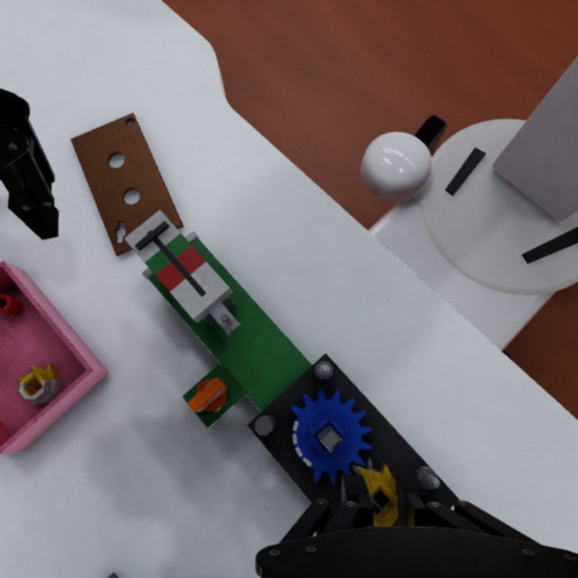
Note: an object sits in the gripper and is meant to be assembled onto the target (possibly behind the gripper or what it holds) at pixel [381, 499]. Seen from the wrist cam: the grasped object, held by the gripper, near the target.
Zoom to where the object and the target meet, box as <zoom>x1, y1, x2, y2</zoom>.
<zoom>320, 440, 440, 560</zoom>
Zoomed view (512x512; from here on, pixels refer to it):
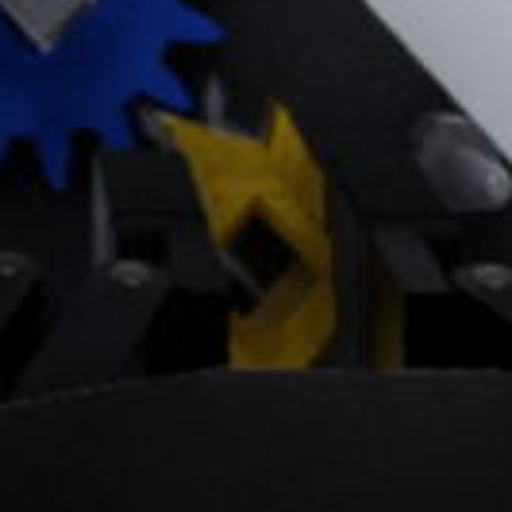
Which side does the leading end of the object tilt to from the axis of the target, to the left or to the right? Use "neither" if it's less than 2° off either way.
neither
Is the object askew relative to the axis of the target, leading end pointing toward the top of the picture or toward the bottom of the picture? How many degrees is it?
Down, 0.1°
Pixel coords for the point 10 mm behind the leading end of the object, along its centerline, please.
(254, 272)
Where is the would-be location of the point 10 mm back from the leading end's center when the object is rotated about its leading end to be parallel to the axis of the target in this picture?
(254, 273)
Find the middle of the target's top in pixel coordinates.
(265, 252)
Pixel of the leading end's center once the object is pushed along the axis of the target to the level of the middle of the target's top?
(236, 247)
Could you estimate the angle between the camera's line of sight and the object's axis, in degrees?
13.6°
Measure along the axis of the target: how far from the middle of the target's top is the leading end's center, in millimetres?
Can't tell exactly from nearly end-on: about 0 to 21 mm. A side view would settle it.
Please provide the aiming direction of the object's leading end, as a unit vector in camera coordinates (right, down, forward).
[0.03, 0.24, 0.97]
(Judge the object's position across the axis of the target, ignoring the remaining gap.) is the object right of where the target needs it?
no
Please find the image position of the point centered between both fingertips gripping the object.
(250, 236)
